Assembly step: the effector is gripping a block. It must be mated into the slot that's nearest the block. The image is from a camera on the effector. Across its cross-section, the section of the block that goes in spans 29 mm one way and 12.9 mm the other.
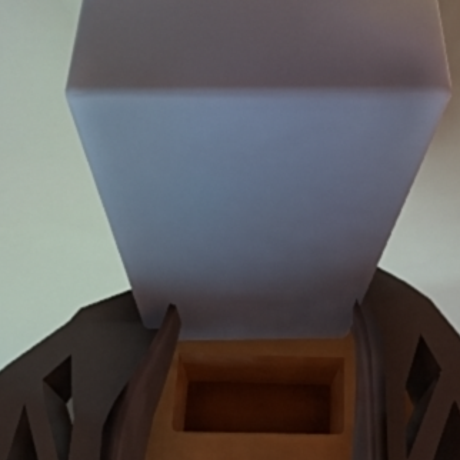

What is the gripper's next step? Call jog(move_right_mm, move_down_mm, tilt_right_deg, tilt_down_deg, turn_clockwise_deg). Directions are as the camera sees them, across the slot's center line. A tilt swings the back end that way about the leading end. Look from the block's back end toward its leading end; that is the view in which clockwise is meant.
jog(2.1, 8.3, -1, 4, 2)
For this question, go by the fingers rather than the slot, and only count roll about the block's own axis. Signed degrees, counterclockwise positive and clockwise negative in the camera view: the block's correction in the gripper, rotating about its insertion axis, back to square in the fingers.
-2°
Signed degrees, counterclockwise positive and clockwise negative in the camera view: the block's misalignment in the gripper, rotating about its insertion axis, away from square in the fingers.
2°
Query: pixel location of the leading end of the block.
(249, 303)
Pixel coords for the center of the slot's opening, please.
(259, 393)
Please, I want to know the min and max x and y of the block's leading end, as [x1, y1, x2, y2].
[148, 265, 349, 343]
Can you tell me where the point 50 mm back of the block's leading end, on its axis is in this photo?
(258, 81)
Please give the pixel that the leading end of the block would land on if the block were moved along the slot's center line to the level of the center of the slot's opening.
(248, 346)
